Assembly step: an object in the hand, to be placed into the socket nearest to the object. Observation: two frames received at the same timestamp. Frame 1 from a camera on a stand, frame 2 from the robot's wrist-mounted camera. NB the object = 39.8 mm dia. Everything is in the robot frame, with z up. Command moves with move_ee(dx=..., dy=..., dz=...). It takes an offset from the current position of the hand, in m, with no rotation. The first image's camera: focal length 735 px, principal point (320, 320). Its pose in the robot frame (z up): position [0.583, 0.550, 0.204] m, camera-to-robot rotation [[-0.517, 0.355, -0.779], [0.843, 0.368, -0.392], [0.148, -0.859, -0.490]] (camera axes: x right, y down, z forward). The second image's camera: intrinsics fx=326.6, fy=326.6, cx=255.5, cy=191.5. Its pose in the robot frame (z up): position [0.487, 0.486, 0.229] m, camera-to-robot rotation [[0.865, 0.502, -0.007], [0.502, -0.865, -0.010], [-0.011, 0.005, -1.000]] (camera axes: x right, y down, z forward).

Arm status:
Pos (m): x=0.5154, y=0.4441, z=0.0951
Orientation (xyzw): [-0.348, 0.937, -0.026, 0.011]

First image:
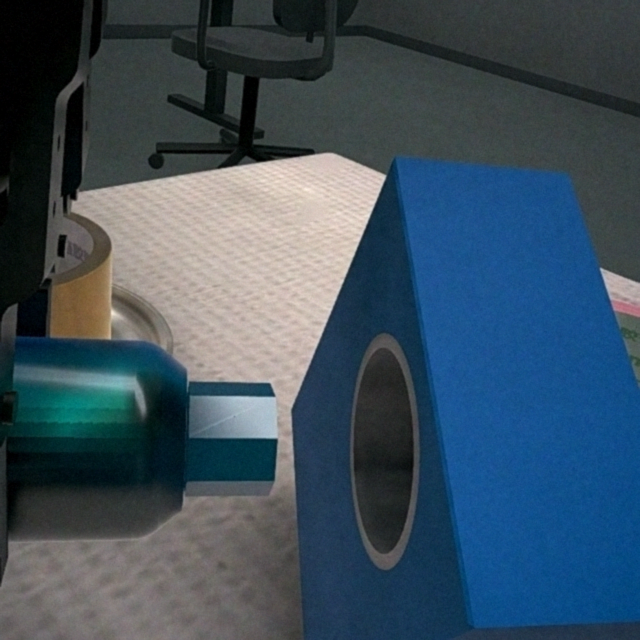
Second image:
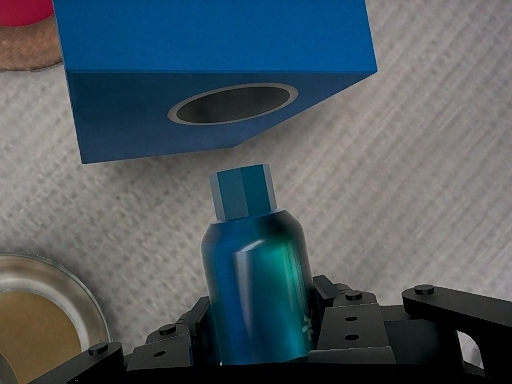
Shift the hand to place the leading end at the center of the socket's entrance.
move_ee(dx=-0.0136, dy=0.0195, dz=-0.0003)
